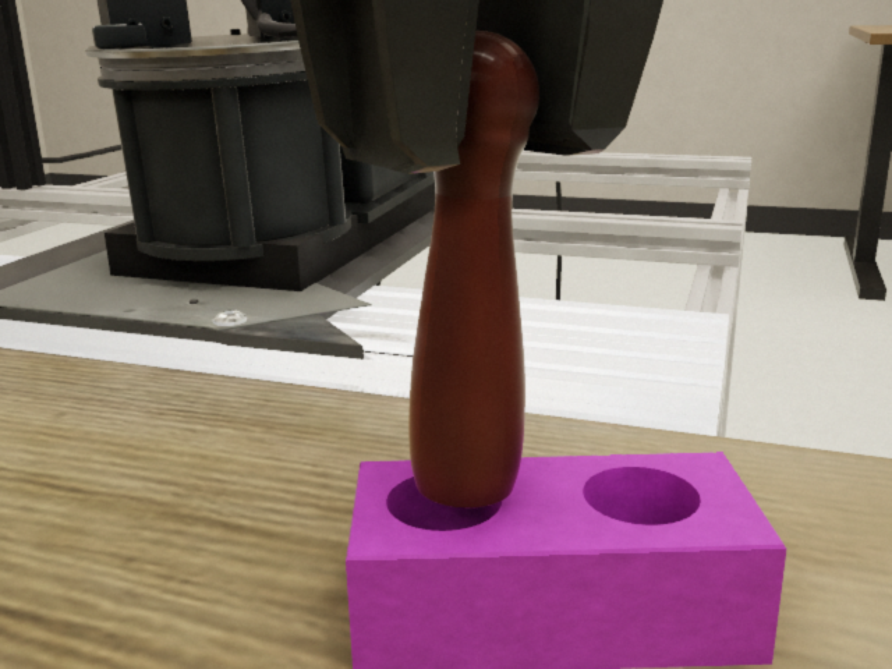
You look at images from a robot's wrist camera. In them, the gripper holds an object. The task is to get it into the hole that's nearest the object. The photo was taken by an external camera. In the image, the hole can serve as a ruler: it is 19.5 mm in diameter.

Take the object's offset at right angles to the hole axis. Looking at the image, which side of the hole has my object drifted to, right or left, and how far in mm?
Right, 3.4 mm
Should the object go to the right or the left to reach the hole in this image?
The left
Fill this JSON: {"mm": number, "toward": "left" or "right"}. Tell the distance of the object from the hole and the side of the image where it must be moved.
{"mm": 3.4, "toward": "left"}
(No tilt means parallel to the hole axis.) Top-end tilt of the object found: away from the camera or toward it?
The top end is tilted 2° away from the camera.
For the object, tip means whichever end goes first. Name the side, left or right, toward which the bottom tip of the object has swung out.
left
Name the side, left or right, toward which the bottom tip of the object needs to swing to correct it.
right
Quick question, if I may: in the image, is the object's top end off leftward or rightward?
It is off 2° rightward.
